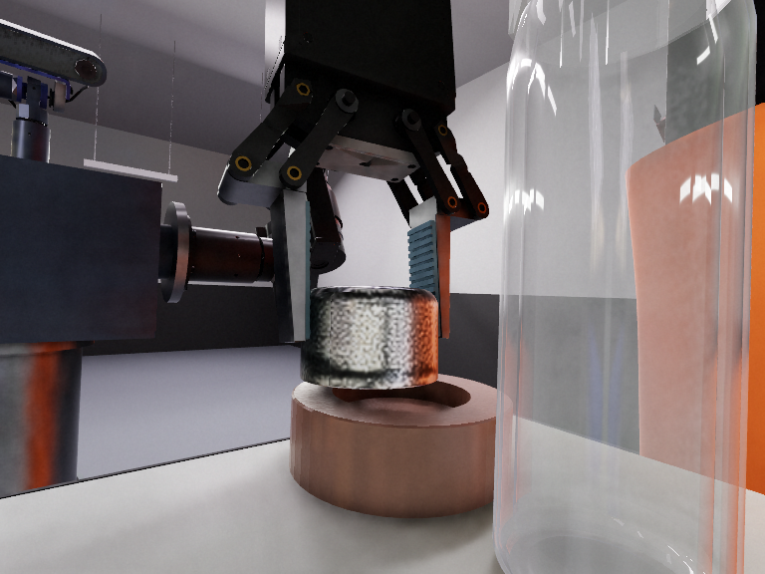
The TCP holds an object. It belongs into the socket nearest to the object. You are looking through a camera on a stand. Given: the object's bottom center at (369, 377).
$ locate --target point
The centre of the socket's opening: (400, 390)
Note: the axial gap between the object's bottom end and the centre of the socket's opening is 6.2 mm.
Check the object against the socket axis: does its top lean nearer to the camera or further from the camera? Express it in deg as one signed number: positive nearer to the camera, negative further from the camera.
-3.3
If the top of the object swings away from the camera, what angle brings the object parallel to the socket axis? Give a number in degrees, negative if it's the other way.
-3.3
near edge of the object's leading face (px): (365, 389)
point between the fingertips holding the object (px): (368, 346)
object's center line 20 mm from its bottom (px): (369, 334)
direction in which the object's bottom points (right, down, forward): [-0.01, 1.00, -0.07]
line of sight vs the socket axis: 76.3 degrees
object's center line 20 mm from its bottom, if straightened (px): (370, 334)
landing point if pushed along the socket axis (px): (368, 390)
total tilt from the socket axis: 3.6 degrees
